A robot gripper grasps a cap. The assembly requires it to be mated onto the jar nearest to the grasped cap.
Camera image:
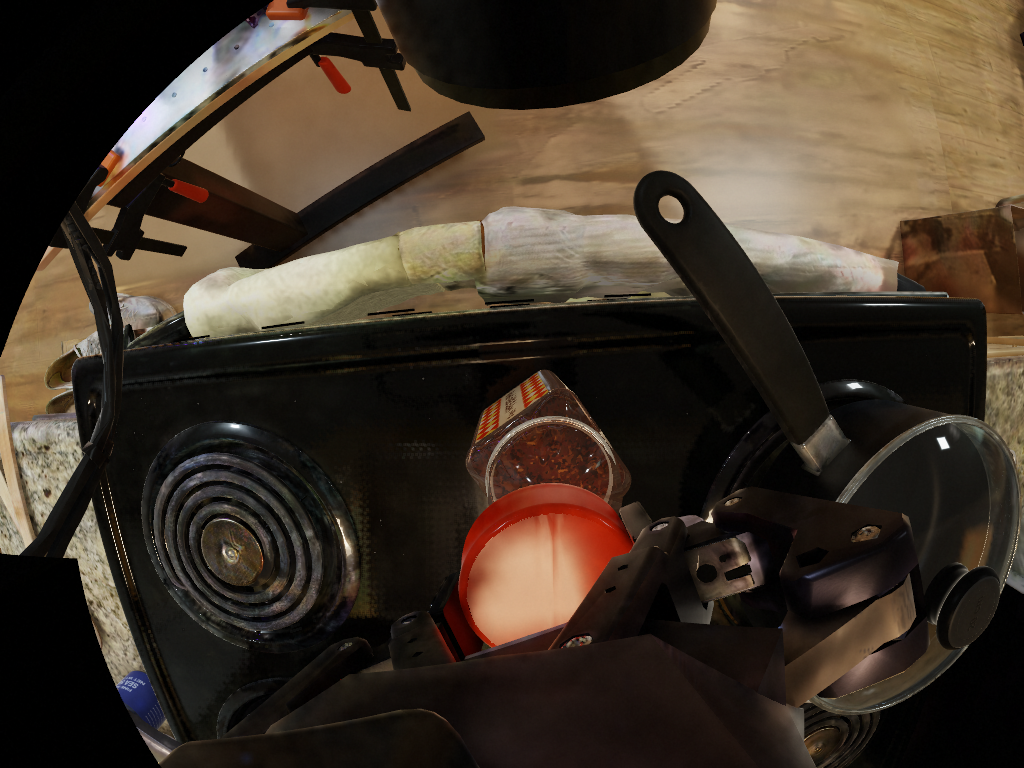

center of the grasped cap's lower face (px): [547, 562]
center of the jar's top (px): [556, 497]
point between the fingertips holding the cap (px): [552, 564]
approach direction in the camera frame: [0.00, -0.11, 0.99]
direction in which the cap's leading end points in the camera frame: [-0.01, -0.11, 0.99]
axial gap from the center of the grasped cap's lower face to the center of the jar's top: 24.7 mm
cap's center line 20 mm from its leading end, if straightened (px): [551, 590]
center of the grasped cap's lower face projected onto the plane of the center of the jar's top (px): [542, 534]
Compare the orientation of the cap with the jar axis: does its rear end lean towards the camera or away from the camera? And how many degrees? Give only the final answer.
0°
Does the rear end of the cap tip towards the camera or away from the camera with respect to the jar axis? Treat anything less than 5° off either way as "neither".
neither
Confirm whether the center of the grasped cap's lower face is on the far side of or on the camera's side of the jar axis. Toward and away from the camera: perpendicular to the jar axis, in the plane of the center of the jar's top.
far side
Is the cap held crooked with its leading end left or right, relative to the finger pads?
left
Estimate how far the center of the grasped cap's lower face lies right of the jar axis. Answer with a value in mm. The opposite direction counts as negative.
-7.7
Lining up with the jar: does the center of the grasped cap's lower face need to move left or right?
right
